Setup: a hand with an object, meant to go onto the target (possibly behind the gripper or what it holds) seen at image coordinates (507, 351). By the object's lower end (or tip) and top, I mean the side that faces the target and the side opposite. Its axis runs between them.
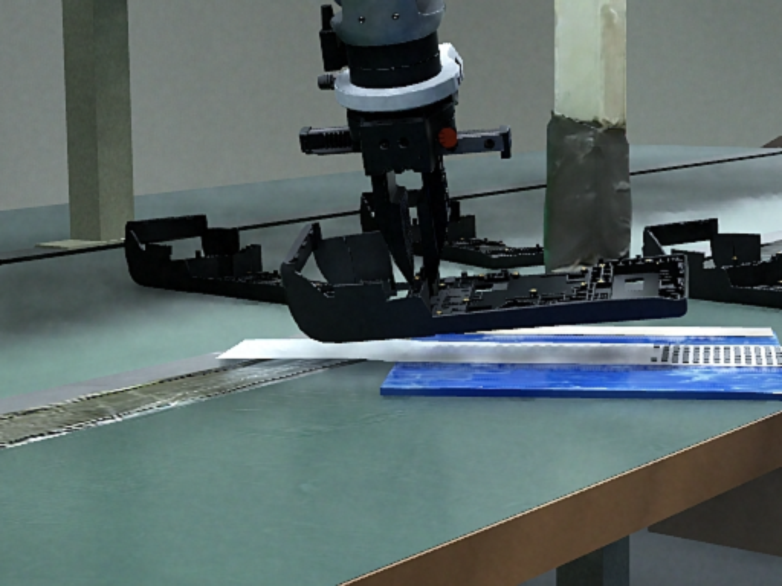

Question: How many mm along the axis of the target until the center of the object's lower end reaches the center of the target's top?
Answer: 25.0 mm
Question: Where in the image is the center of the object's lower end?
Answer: (507, 307)
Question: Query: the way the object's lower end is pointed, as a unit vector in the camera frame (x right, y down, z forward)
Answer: [0.13, 0.94, 0.32]
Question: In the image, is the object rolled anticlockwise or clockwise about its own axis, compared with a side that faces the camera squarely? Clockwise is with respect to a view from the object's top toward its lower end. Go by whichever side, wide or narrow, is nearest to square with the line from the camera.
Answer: Clockwise
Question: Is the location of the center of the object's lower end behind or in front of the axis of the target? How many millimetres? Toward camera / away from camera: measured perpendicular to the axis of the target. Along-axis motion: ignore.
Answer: Can't tell exactly from this view: probably between 15.0 mm in front and 6.0 mm behind. I'd look again from closer, or from another side.
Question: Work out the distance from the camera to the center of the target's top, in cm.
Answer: 105.7 cm
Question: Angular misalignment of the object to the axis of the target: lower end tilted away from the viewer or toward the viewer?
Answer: Away
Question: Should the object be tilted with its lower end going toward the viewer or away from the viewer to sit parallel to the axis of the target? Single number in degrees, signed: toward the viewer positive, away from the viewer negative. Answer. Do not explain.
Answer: 12
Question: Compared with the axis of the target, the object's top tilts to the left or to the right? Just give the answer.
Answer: Left
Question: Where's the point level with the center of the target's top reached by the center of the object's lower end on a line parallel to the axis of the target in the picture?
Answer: (507, 352)
